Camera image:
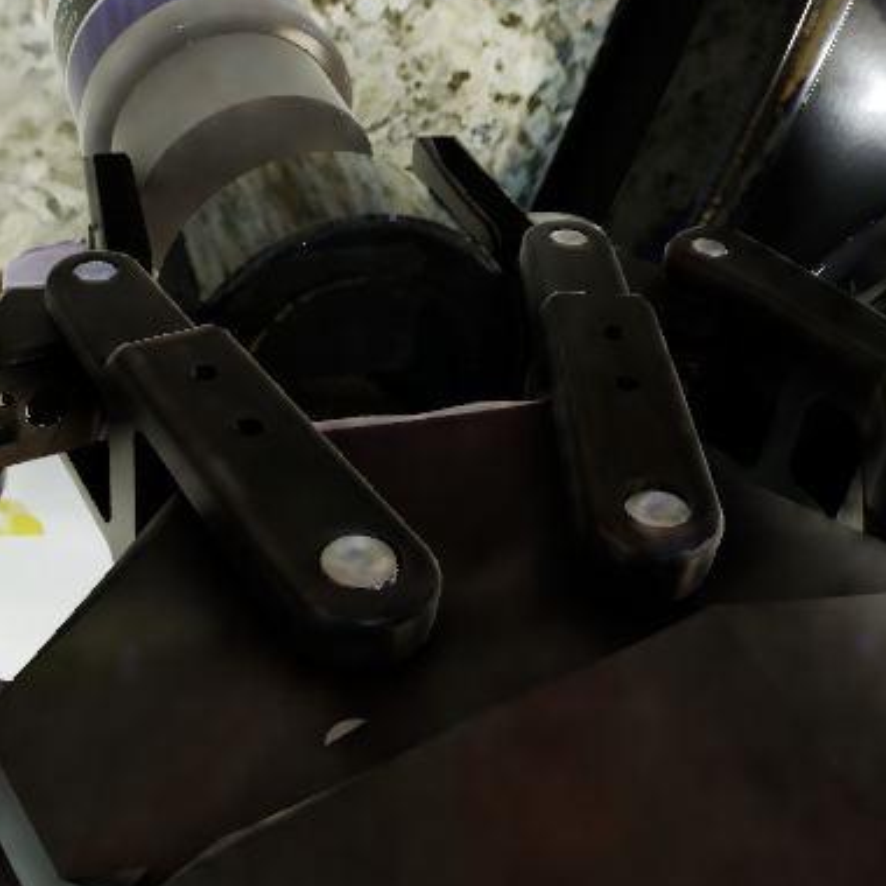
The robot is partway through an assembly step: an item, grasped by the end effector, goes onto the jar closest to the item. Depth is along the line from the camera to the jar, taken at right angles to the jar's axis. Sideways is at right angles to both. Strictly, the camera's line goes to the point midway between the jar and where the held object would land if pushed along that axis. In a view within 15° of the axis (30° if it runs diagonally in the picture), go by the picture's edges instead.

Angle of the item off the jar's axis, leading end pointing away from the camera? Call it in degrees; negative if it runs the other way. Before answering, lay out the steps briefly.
If it were straight, the item would be seen about 49° from end-on
It's seen about 32° from end-on
Its back end leans 49 - 32 = 17° closer to the camera, so its leading end points farther from the camera
Final answer: 17
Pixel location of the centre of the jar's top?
(259, 203)
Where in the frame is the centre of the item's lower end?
(314, 304)
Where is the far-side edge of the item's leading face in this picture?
(369, 417)
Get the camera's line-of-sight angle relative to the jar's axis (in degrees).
43
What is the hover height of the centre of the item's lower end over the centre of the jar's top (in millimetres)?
23.1
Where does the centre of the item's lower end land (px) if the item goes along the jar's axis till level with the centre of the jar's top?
(263, 201)
